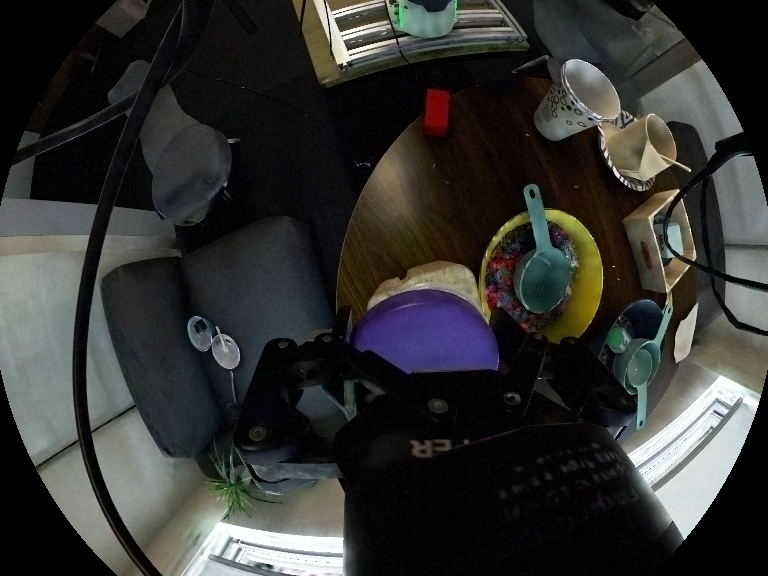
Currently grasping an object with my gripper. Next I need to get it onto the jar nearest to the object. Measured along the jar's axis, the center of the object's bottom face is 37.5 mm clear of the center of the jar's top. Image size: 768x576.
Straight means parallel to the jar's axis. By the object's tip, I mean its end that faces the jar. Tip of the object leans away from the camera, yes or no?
No
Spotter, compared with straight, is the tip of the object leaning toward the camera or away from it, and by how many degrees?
Toward the camera, 14°
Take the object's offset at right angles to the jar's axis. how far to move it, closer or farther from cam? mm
farther, 5.1 mm
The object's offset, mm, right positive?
-13.0 mm
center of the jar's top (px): [435, 342]
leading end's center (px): [420, 360]
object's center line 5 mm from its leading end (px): [421, 365]
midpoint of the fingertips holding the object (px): [420, 311]
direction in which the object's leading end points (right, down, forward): [-0.03, -0.36, 0.93]
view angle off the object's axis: 37 deg
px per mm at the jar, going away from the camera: 1.2
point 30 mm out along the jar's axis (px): [441, 357]
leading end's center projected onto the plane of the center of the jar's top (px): [417, 341]
